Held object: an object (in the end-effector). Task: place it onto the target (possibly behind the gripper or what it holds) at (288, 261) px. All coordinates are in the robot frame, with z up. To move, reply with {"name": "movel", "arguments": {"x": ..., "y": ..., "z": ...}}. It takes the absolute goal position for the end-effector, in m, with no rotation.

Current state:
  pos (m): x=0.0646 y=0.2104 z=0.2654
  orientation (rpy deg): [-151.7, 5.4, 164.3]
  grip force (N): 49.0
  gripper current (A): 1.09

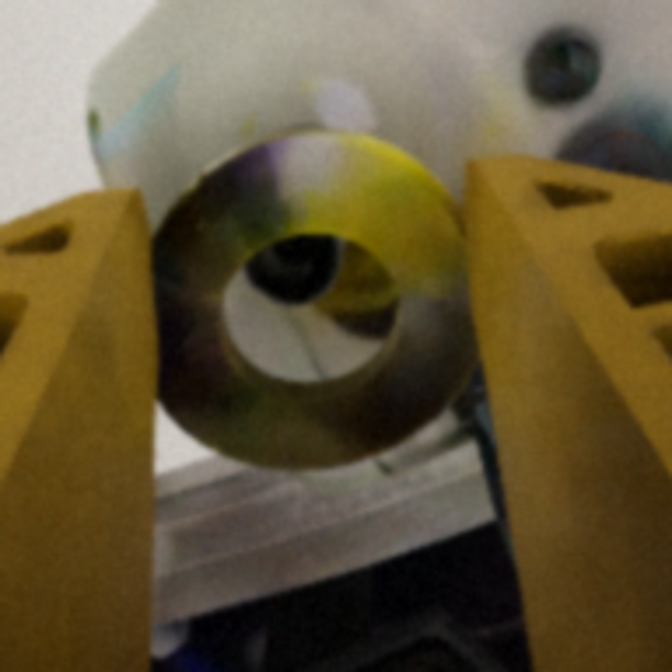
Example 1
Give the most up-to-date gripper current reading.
1.09 A
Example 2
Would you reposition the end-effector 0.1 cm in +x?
{"name": "movel", "arguments": {"x": 0.0656, "y": 0.2104, "z": 0.2654}}
